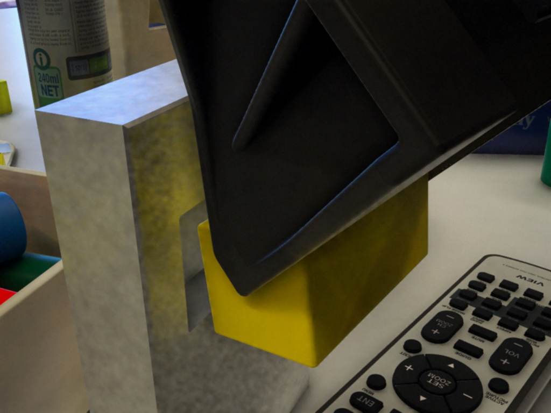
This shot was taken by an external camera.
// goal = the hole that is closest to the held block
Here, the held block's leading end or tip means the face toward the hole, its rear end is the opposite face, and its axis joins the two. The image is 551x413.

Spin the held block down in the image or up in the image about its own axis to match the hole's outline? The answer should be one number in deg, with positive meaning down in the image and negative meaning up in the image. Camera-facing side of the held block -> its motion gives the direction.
-1

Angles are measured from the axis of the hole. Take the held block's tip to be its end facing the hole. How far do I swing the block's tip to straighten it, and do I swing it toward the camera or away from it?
12°, toward the camera

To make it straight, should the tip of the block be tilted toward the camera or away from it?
The tip should be tilted 12° toward the camera.

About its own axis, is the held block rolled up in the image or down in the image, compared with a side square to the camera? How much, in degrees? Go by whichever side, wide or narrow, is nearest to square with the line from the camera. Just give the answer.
down, 33 deg

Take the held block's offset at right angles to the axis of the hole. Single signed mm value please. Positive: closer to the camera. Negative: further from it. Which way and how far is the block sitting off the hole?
-2

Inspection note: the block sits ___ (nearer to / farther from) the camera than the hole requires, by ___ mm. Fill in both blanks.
Farther from, 2 mm

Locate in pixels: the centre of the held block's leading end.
[278, 230]

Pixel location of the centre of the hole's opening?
[248, 223]

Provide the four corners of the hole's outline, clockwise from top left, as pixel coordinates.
[178, 217], [296, 133], [296, 227], [188, 333]

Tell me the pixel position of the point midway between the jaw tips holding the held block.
[313, 223]

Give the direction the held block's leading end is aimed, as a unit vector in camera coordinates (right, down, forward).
[-0.79, -0.17, 0.59]

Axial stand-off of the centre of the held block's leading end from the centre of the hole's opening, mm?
8 mm

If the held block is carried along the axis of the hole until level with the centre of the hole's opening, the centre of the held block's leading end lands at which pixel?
[251, 224]

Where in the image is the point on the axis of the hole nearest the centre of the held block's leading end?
[275, 229]

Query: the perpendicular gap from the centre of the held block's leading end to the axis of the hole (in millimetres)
2 mm

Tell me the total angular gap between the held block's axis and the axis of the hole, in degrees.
12 deg
